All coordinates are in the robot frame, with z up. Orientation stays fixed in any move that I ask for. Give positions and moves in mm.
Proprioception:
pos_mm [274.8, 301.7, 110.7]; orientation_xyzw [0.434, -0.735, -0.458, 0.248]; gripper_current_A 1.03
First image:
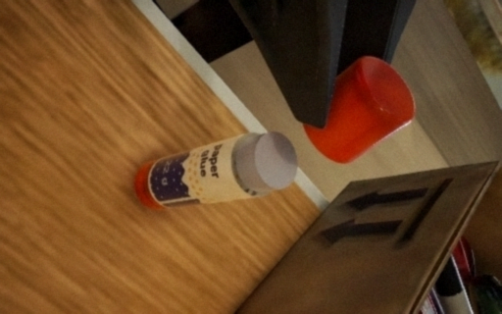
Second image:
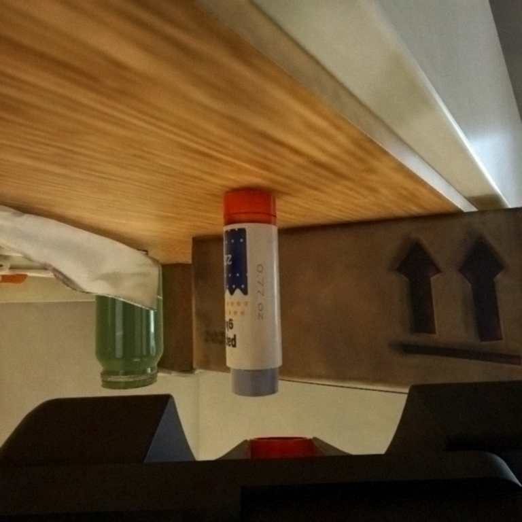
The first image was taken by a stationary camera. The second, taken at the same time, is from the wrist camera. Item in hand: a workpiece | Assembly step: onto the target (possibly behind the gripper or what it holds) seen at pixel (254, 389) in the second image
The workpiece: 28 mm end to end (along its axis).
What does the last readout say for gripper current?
1.03 A
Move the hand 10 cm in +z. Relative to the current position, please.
[0.0, 0.0, 100.0]
